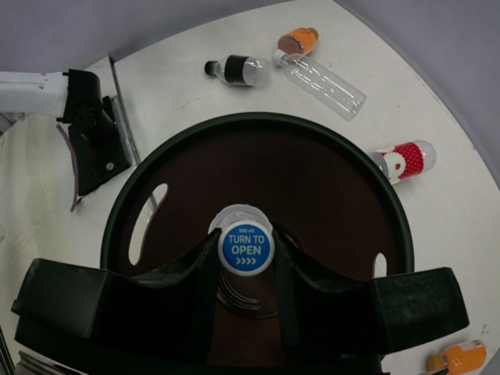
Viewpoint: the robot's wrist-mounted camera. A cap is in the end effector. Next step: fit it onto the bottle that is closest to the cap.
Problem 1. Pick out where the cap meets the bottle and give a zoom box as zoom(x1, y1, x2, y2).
zoom(180, 180, 330, 330)
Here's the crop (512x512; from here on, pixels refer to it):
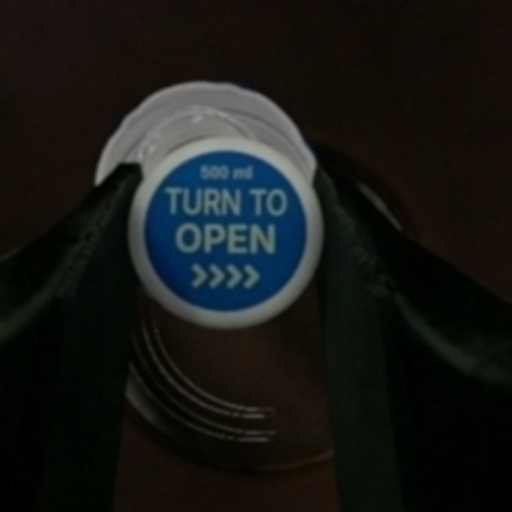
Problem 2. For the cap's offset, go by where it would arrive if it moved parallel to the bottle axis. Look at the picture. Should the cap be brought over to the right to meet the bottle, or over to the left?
left
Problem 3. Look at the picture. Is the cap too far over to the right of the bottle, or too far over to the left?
right
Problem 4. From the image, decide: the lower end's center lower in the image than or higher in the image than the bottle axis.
Lower
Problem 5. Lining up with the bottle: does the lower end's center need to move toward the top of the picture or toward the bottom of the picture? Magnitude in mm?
Up, 18 mm
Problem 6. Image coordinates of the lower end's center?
(227, 237)
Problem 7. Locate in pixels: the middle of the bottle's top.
(196, 163)
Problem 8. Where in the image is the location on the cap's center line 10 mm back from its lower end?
(225, 233)
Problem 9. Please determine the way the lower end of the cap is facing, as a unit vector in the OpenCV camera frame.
[0.01, 0.31, 0.95]
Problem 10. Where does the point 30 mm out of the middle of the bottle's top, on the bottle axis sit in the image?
(185, 132)
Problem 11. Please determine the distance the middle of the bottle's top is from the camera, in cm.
17.7 cm
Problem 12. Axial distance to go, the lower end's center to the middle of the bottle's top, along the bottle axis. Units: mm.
Can't tell exactly from nearly end-on: about 22 to 41 mm. A side view would settle it.
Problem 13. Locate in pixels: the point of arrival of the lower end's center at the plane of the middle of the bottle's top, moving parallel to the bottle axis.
(231, 250)
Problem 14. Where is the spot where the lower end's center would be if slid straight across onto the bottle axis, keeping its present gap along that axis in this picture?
(185, 132)
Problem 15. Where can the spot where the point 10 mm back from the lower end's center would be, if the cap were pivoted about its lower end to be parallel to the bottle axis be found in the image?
(225, 231)
